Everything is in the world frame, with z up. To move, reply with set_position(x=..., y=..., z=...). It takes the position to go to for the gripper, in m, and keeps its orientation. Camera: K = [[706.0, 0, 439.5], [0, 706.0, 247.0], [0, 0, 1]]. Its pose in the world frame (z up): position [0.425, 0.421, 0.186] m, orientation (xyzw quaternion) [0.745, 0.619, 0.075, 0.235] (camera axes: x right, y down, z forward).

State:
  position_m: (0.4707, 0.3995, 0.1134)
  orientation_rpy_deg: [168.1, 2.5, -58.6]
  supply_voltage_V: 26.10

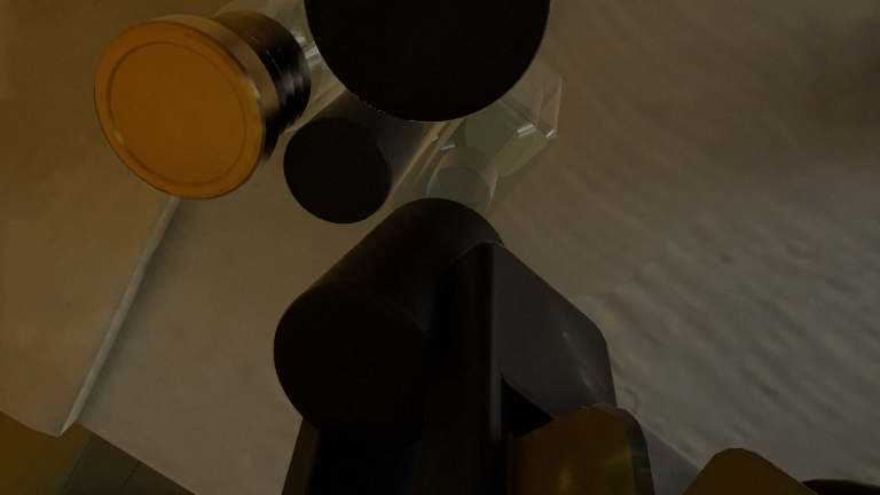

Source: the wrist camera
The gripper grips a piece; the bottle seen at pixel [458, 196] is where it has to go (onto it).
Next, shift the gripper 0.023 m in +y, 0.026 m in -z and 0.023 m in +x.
set_position(x=0.4937, y=0.4225, z=0.0874)
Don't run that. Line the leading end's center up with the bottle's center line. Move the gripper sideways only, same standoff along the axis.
set_position(x=0.4769, y=0.3939, z=0.1134)
